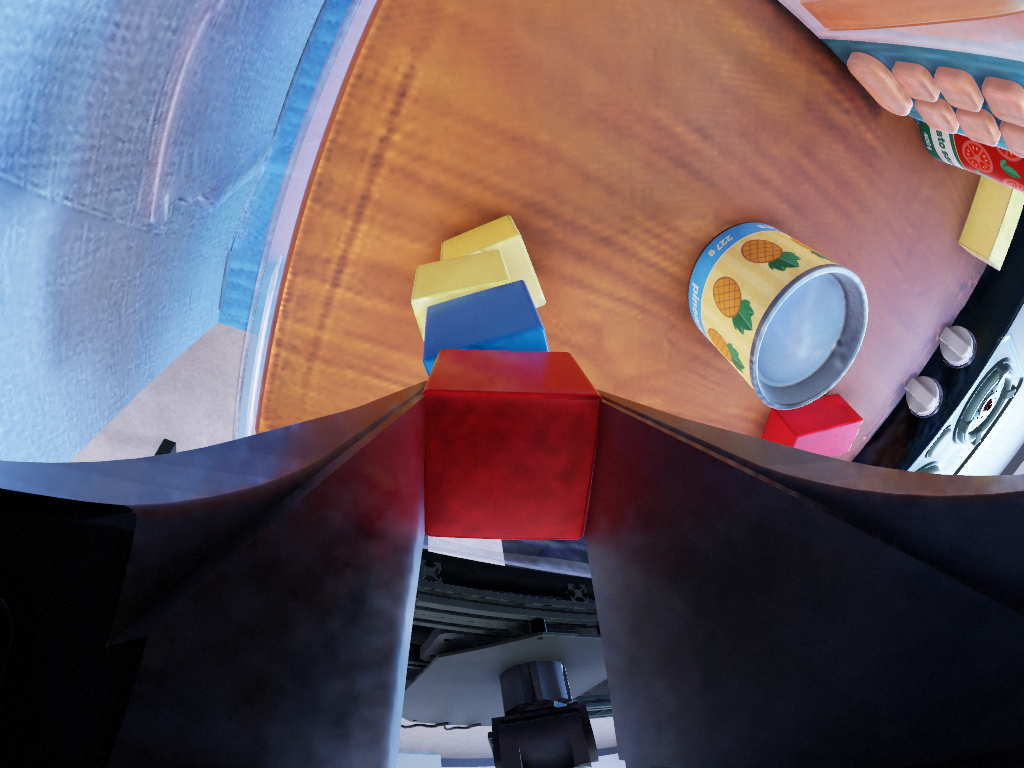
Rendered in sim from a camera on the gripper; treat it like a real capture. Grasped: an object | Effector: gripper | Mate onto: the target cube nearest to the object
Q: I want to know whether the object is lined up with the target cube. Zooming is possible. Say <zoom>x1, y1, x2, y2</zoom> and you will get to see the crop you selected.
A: <zoom>330, 260, 630, 560</zoom>
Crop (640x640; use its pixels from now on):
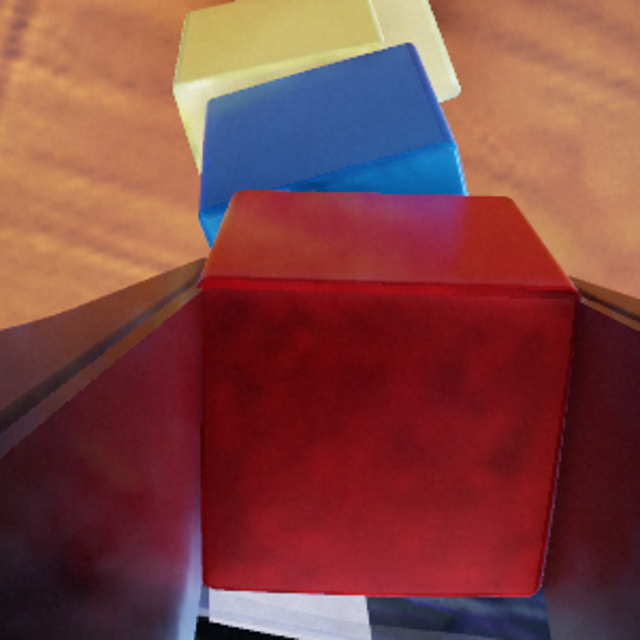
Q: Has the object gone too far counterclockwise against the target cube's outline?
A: No
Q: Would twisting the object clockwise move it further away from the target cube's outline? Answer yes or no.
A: Yes
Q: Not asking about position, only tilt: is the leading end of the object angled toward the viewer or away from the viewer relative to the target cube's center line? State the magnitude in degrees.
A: Away, 17°
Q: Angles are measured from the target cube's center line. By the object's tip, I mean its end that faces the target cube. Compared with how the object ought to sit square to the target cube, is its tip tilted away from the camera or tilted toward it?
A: Away from the camera
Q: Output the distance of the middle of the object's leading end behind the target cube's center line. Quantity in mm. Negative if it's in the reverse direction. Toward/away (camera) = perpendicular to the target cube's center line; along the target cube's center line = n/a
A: 0
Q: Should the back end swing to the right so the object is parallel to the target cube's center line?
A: Yes
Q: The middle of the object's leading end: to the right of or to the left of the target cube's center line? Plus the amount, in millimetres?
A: 0 mm
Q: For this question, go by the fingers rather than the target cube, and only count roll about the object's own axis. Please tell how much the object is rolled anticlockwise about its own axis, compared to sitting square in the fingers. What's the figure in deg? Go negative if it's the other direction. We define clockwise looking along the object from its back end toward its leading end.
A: 0
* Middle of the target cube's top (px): (358, 284)
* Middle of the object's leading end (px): (368, 323)
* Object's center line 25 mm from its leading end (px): (380, 434)
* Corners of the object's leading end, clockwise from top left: (230, 185), (519, 195), (493, 443), (231, 438)
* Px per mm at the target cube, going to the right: 8.9
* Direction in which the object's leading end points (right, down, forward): [-0.06, -0.32, 0.95]
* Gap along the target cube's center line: 7 mm
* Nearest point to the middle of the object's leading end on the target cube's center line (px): (365, 322)
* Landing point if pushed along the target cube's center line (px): (361, 285)
